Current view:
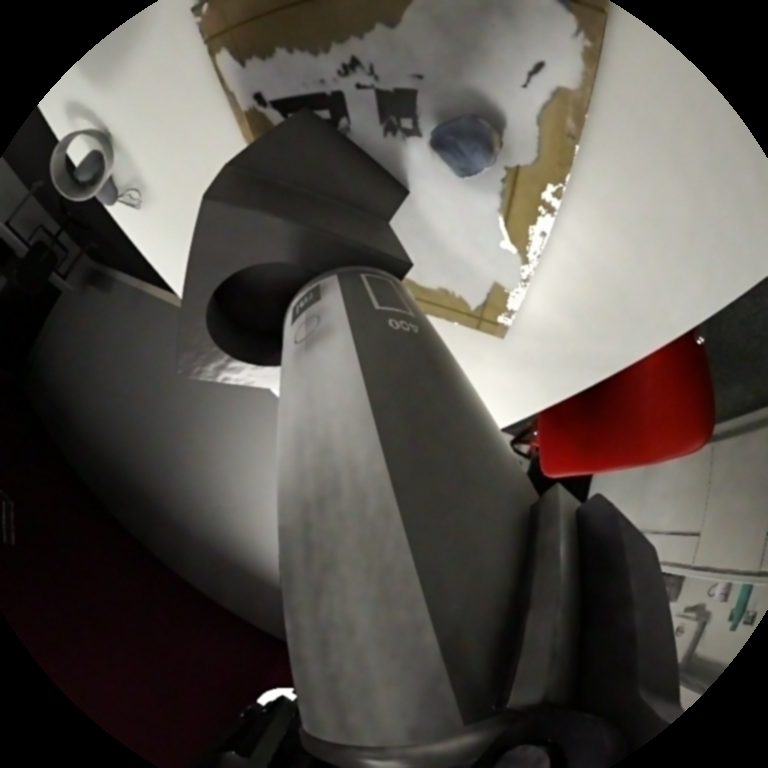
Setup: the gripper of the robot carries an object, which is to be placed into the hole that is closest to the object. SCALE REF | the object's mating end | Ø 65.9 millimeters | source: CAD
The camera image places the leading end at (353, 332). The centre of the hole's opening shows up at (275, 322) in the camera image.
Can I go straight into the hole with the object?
No. Tilt the object's tail end 2.5 deg to the right and 15.5 deg further from the camera, pivoting on its leading end. Shift the object 35.9 mm to the left and 5.7 mm nearer to the camera. Then guide it straight in.
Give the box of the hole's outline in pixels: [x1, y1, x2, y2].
[205, 262, 344, 366]
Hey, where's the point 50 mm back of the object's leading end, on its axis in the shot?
(372, 406)
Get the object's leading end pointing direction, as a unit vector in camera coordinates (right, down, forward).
[-0.21, -0.64, 0.74]
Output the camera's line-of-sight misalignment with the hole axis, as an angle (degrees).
43.0 deg
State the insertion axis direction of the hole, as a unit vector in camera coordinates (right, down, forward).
[-0.25, -0.81, 0.53]
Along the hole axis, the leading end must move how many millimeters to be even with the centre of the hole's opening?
9.3 mm
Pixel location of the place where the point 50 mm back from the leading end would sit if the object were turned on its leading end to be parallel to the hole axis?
(378, 426)
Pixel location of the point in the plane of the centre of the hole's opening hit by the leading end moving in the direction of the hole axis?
(349, 319)
